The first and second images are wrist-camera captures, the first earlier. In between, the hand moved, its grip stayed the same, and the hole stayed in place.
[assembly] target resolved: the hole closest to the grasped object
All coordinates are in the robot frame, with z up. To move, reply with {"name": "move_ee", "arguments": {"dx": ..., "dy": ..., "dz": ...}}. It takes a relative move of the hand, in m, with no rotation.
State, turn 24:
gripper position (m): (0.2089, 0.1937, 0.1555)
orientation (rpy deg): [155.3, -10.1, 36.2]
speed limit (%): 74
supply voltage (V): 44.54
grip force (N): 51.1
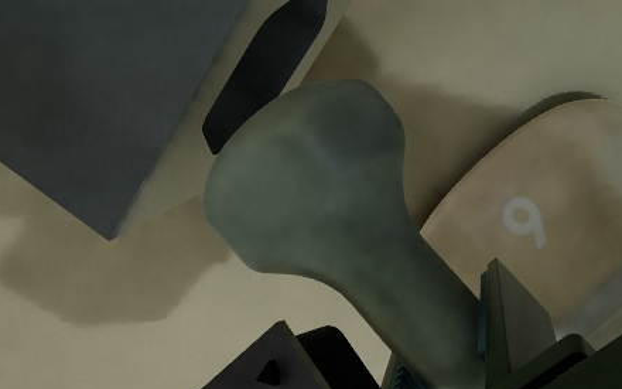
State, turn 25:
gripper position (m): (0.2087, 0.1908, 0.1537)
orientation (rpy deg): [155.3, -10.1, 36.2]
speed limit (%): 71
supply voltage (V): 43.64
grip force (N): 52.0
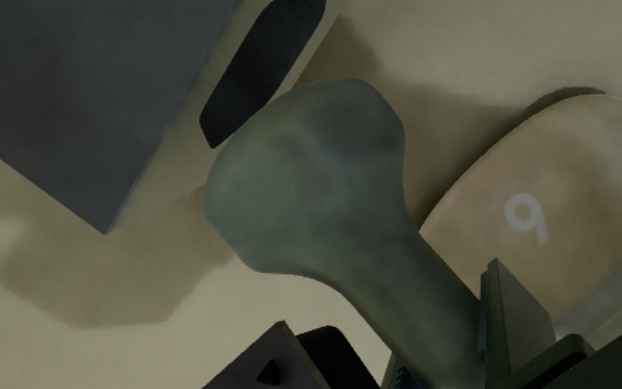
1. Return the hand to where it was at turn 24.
{"name": "move_ee", "arguments": {"dx": 0.0002, "dy": 0.0029, "dz": 0.0018}}
